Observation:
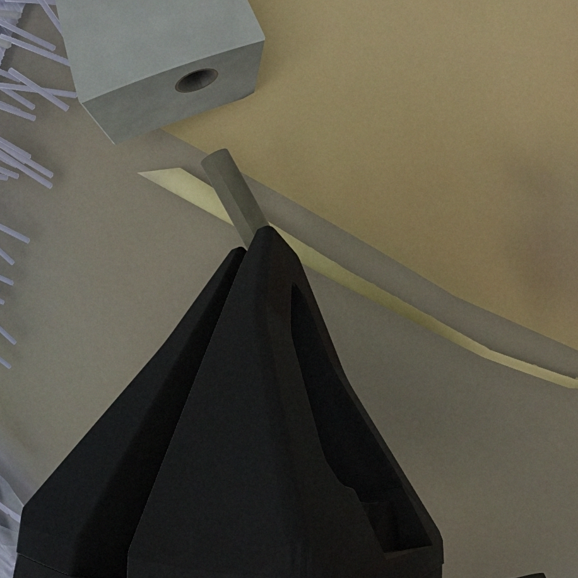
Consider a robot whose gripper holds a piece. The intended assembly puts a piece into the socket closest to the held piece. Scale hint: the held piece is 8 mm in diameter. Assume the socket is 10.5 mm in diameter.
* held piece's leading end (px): [213, 155]
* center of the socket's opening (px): [196, 80]
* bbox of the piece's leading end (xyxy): [199, 147, 227, 163]
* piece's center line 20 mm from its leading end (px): [251, 223]
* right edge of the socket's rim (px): [215, 74]
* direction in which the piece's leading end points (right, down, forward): [-0.49, -0.87, 0.01]
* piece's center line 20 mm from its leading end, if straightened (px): [241, 228]
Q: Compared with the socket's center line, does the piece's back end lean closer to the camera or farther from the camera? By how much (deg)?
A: farther, 2 degrees
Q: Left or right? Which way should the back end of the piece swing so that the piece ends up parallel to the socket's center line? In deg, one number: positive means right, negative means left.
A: -8
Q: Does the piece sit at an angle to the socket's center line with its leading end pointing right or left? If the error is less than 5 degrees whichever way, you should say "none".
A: left
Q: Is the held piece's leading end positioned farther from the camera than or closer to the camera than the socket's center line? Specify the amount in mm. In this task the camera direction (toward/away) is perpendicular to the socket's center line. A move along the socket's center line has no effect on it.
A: farther, 1.6 mm
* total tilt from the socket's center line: 8 degrees
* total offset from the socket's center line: 3.3 mm
